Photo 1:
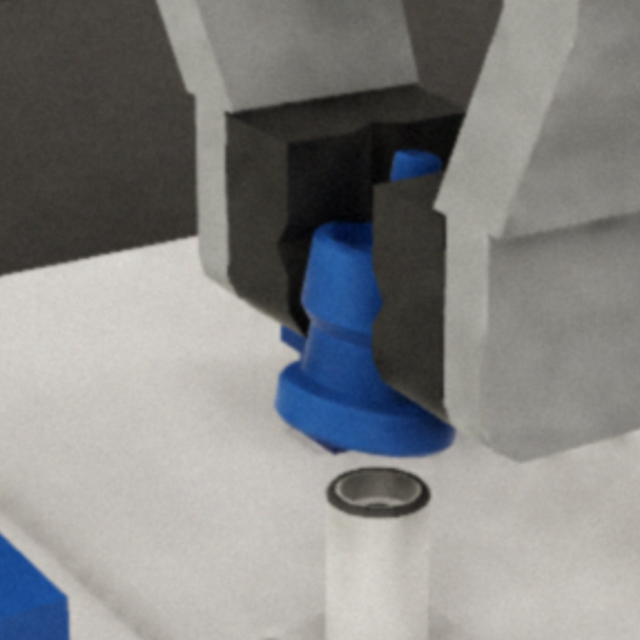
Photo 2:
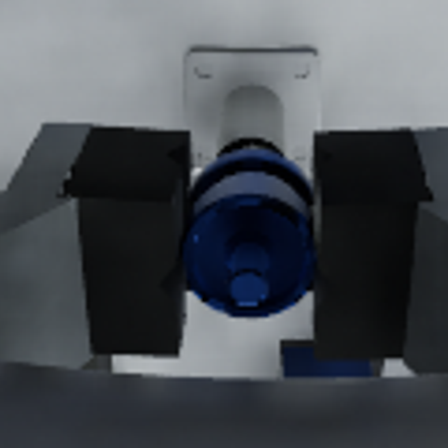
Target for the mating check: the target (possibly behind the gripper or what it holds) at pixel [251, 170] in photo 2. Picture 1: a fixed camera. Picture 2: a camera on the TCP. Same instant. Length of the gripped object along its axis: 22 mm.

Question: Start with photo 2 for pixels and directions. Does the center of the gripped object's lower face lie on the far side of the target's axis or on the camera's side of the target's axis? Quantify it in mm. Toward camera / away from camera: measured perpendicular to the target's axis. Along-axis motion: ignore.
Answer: Far side, 1.7 mm

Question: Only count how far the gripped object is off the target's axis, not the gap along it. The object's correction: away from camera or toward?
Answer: Toward the camera.

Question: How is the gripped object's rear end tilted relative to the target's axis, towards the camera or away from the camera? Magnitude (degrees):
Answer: Towards, 13°

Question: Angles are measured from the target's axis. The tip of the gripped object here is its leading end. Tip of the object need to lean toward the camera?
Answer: Yes

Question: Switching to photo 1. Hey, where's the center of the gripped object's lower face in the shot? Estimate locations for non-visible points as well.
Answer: x=363, y=427

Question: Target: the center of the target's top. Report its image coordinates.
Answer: x=378, y=488

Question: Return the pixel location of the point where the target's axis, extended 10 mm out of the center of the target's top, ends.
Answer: x=379, y=373

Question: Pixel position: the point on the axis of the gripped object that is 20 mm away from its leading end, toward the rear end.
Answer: x=412, y=183

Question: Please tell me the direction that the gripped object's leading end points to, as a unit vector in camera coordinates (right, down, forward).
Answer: [-0.19, 0.96, 0.21]

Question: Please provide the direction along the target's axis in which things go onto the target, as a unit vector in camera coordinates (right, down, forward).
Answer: [0.00, 0.94, 0.33]

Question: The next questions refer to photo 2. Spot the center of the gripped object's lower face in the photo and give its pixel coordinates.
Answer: x=252, y=208

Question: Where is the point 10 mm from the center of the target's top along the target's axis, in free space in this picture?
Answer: x=249, y=215

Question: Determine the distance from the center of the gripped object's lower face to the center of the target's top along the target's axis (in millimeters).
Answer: 5.9 mm

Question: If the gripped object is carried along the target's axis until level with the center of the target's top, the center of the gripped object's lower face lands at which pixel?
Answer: x=252, y=182

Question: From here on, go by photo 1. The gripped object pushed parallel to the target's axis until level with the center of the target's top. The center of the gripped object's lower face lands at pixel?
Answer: x=362, y=494
